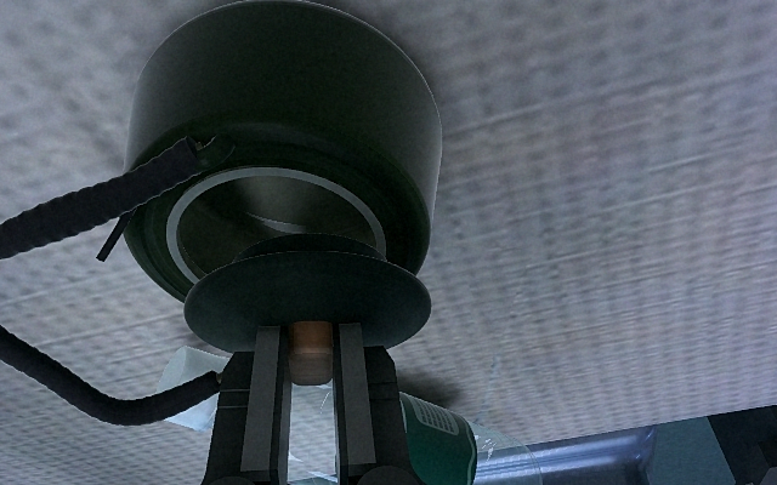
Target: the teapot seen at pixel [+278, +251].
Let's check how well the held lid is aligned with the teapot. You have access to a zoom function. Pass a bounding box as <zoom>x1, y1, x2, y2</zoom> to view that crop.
<zoom>160, 50, 570, 460</zoom>
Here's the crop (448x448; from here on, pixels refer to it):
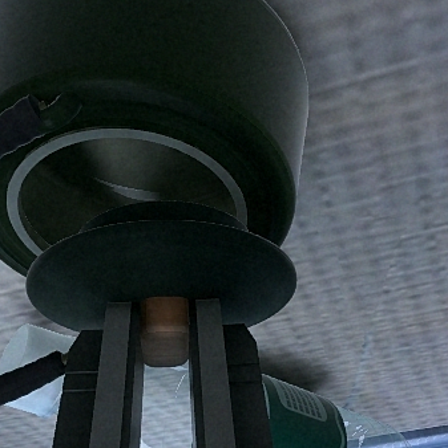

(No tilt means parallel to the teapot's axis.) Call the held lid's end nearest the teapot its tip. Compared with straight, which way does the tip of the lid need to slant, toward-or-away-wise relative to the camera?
Away from the camera

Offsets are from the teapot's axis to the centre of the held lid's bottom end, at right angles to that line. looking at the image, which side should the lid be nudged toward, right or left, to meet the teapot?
left

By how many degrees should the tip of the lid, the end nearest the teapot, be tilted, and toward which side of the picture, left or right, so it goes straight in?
5° to the right
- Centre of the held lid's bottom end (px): (165, 246)
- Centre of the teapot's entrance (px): (129, 220)
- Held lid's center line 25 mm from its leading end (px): (165, 345)
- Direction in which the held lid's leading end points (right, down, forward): [-0.07, -0.85, 0.52]
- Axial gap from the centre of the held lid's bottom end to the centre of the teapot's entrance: 9 mm
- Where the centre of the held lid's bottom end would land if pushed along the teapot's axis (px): (167, 220)
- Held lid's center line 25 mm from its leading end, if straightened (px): (158, 335)
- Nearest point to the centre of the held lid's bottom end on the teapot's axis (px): (126, 246)
